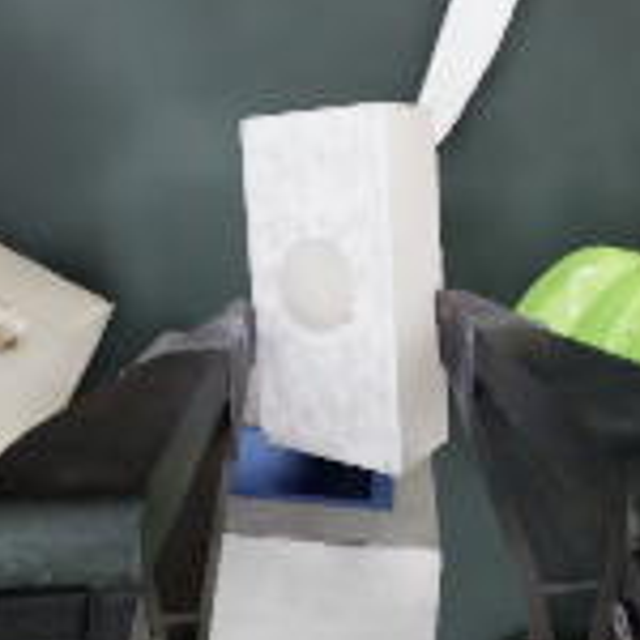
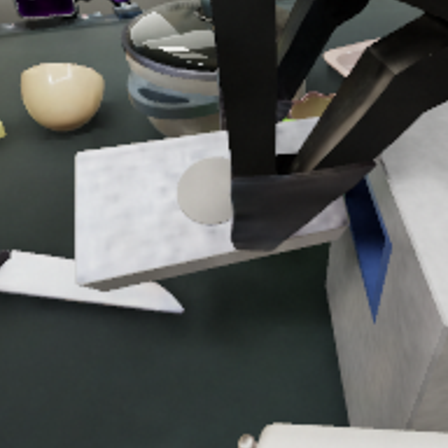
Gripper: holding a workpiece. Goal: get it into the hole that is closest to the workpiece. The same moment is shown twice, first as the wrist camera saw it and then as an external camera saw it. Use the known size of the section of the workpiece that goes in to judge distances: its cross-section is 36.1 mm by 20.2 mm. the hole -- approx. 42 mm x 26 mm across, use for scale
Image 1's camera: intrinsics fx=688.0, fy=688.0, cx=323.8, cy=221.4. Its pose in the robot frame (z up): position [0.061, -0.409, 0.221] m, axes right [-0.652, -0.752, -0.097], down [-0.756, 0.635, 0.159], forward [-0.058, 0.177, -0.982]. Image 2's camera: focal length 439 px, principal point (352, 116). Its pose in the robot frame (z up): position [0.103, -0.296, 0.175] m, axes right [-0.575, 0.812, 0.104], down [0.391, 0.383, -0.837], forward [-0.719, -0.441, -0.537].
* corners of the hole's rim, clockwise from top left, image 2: (351, 138), (385, 239), (371, 303), (344, 197)
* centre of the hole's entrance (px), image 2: (361, 214)
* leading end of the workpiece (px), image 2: (332, 178)
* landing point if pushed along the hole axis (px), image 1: (352, 467)
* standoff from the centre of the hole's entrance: 6.1 mm

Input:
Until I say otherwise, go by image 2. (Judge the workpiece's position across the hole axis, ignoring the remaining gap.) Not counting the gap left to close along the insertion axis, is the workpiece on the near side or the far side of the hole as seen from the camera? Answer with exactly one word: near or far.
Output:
far

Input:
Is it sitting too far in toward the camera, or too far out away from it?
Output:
Too far out away from it
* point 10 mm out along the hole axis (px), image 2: (328, 217)

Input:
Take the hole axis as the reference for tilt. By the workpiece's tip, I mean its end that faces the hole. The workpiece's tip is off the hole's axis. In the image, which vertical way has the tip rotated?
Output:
Up

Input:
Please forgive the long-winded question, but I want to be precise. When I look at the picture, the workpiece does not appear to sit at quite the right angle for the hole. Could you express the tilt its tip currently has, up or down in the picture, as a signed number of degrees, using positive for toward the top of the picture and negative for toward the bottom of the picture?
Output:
+7°

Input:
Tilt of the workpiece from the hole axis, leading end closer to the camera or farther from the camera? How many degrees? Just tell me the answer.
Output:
1° farther
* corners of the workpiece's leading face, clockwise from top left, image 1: (261, 441), (316, 413), (449, 441), (402, 478)
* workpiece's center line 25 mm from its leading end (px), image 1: (347, 329)
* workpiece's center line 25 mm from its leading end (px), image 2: (254, 192)

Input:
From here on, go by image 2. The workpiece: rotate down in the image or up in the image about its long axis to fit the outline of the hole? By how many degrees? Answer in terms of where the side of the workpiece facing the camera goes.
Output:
31° up

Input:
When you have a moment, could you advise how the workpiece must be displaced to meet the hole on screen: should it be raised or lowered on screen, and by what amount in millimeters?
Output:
Lowered, 11.7 mm

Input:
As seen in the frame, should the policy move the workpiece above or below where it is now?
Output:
Below
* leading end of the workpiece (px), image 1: (353, 441)
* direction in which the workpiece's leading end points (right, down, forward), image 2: [0.95, -0.14, 0.27]
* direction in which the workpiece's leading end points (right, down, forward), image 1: [0.06, 1.00, 0.08]
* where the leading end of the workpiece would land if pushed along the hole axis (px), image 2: (350, 177)
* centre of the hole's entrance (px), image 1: (278, 460)
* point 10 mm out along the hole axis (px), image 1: (280, 417)
